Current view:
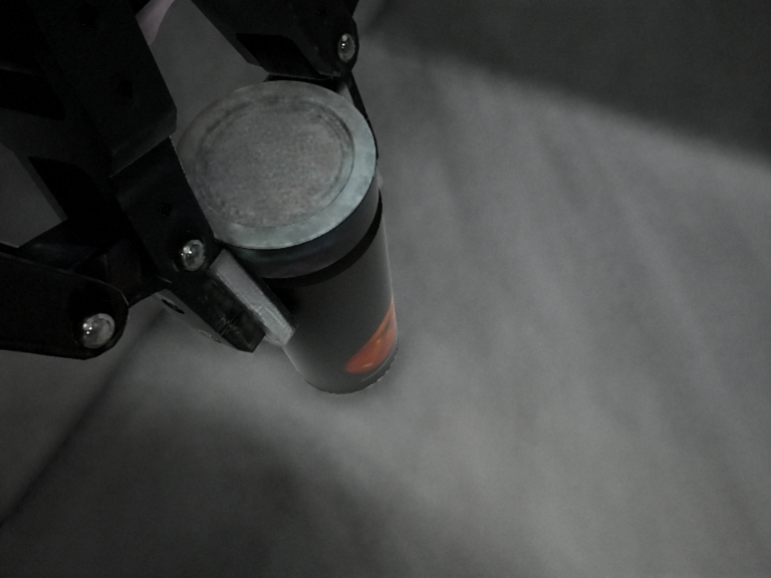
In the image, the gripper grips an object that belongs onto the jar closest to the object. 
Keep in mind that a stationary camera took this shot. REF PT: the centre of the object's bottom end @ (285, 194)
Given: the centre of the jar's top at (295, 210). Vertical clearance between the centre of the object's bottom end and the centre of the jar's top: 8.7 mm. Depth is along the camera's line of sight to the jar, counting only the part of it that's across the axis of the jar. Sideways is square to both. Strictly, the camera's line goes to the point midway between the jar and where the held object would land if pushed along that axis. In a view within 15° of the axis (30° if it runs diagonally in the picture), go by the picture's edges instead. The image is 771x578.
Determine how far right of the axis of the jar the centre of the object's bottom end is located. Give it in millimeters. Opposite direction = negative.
-0.9

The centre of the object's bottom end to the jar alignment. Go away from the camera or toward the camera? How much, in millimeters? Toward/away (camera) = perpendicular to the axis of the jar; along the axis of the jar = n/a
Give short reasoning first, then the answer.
Leading end at (285, 194), jar at (295, 210)
Gap along the axis ≈ 8.7 mm
Pushed straight on, it lands at (294, 216)
Its miss has a component of 5.2 px toward the camera
Scale that way ≈ 3.58 px/mm
Offset = 5.2 / 3.58 = 1.5 mm
Answer: Away, 1.5 mm
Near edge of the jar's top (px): (323, 282)
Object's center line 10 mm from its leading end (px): (275, 165)
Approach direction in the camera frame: [0.06, 0.43, 0.90]
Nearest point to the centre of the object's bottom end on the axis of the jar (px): (287, 187)
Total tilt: 2°
